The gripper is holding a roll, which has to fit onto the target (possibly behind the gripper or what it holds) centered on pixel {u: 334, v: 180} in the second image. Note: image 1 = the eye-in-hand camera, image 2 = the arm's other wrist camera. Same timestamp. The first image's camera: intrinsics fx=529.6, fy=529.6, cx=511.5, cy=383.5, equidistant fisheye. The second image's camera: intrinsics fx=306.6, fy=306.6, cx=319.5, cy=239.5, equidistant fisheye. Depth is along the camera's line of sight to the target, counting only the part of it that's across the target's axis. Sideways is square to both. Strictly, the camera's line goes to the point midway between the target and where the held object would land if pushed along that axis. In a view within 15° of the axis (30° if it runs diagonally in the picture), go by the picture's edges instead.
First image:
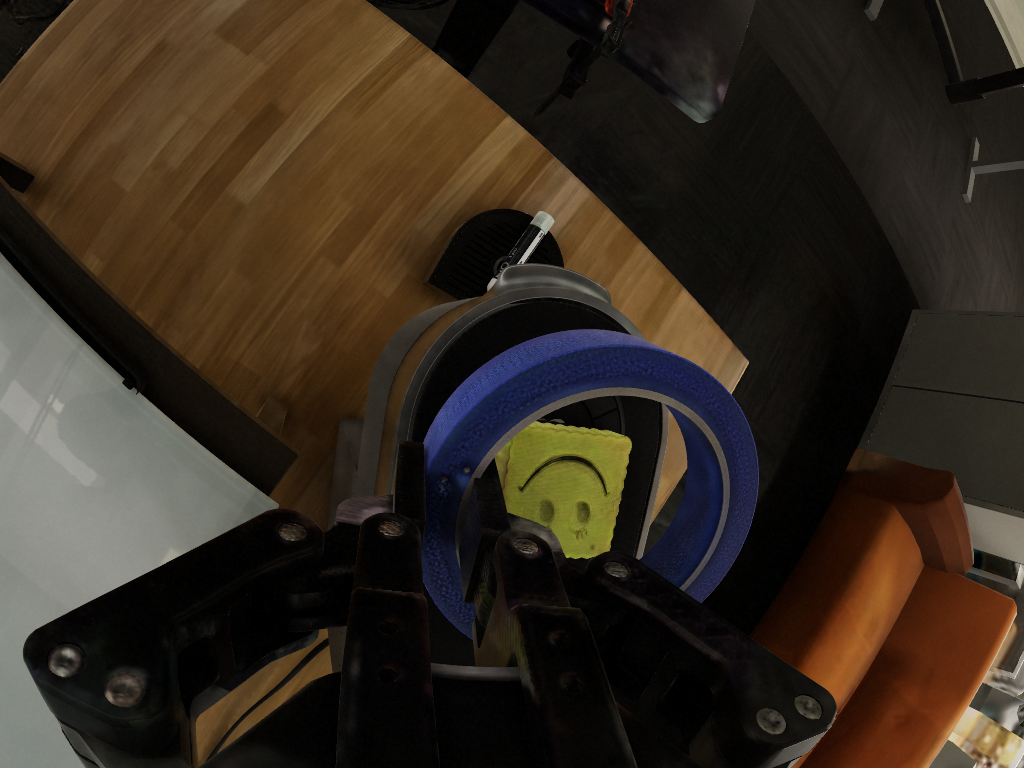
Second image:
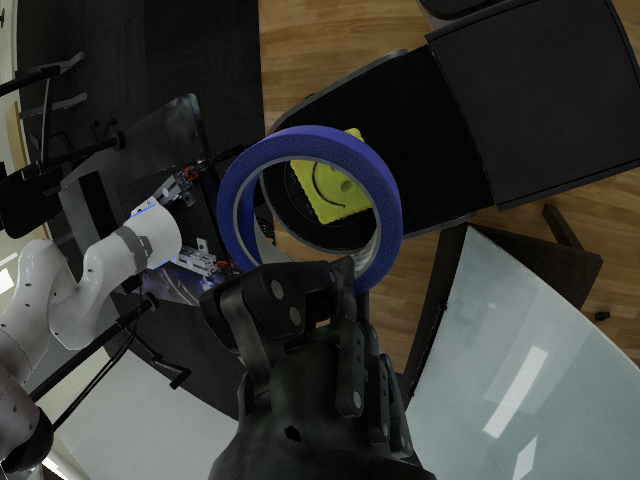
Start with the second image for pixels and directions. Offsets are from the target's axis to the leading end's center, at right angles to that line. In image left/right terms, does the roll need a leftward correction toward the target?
No

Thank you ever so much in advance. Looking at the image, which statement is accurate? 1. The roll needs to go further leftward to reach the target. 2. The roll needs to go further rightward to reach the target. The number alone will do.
2

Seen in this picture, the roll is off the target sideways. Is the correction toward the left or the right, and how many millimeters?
Toward the right, 3.0 mm

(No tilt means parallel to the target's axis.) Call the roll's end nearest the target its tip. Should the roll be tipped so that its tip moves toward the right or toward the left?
Its tip should move toward the right.

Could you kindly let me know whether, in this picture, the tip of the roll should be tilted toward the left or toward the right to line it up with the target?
The tip should be tilted toward the right.

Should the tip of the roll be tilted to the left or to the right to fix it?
The tip should be tilted to the right.

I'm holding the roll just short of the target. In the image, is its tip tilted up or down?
Up

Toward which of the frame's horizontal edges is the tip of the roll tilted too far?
Toward the top edge

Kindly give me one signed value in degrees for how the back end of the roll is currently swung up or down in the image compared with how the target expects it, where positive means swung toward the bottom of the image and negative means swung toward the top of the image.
+3°

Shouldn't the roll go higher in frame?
Yes
